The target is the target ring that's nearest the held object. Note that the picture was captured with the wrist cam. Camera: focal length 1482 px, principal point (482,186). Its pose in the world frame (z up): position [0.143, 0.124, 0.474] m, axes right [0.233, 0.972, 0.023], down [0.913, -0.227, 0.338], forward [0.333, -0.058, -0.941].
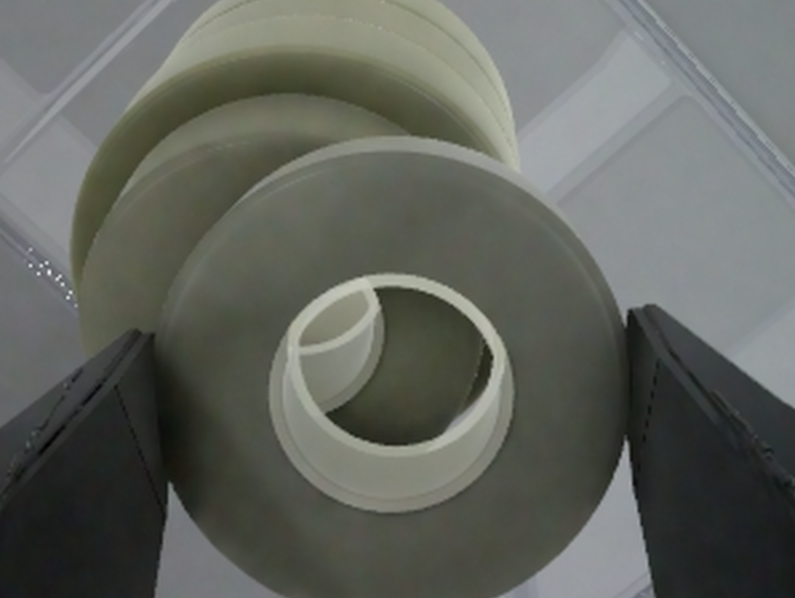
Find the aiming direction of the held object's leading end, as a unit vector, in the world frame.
[0.21, -0.06, -0.98]

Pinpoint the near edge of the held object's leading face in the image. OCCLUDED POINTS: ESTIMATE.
(433,138)

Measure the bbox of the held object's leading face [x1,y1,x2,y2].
[179, 135, 611, 558]

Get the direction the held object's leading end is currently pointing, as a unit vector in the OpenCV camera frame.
[-0.03, -0.13, 0.99]

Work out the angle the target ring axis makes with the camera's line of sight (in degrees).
26 degrees

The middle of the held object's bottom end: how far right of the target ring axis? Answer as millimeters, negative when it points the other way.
+13.2

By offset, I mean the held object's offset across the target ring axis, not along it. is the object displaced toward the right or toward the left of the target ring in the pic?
toward the right

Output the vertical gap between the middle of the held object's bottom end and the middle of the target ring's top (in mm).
10.5 mm

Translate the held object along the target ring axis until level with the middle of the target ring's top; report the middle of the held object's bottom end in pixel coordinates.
(399,311)

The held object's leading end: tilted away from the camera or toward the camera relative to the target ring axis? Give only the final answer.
Away

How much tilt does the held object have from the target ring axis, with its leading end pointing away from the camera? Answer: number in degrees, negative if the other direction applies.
+12

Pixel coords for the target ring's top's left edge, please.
(75,299)

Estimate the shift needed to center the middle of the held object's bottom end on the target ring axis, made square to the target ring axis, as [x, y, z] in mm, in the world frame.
[-1.0, -14.0, 0.0]

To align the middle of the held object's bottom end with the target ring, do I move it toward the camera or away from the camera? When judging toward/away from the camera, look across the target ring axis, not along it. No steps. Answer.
Away

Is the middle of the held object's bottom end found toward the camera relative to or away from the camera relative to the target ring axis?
Toward

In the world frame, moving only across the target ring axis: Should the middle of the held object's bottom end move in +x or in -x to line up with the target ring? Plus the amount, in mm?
-x, 1.0 mm

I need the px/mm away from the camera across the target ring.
7.8

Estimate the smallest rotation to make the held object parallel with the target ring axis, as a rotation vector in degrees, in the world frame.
[3, 12, 0]

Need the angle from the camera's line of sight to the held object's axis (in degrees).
14 degrees
